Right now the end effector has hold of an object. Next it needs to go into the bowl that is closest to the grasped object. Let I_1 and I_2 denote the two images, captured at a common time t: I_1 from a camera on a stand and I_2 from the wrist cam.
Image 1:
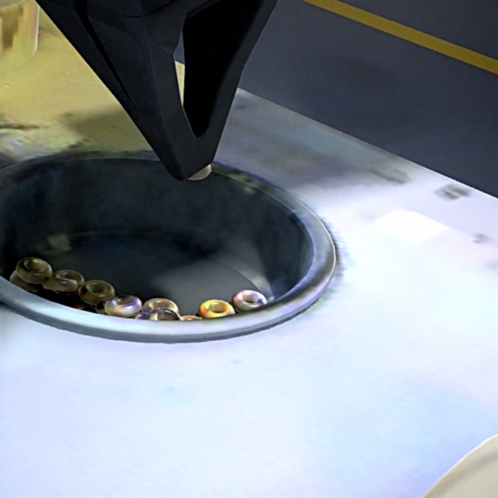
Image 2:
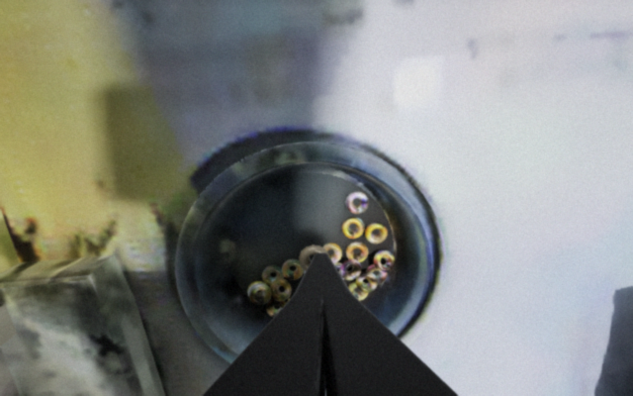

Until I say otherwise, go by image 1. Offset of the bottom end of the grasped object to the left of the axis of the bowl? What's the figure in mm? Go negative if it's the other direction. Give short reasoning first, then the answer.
Leading end at (192, 172), bowl at (142, 231)
Gap along the axis ≈ 15.1 mm
Pushed straight in, it lands at (187, 216)
Its miss has a component of 43.1 px to the right
Scale that way ≈ 3.28 px/mm
Offset = 43.1 / 3.28 = 13.1 mm
Answer: -13.1

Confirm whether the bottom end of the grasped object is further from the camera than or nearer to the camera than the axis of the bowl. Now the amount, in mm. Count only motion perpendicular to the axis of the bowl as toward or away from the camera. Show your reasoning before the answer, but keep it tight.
Image 1: leading end at (192, 172), bowl at (142, 231)
Image 2: leading end at (314, 257), bowl at (312, 279)
Let g be the gap along the axis, d the offset away from image 1's camera, and s the offset to the right in image 1
s ≈ 13.1 mm
In image 1 it looks 19.2 mm out along the axis: 0.89 g + 0.46 d - 0.01 s = 19.2
In image 2 it looks -8.1 mm out along the axis: 0.51 g - 0.63 d - 0.59 s = -8.1
Solving: g = 15.1 mm, d = 12.8 mm
Answer: 12.8 mm further
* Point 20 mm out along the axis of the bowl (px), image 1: (148, 171)
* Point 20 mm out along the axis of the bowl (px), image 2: (313, 307)
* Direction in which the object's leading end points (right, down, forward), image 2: [-0.02, -0.32, 0.95]
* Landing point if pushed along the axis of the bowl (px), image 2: (313, 240)
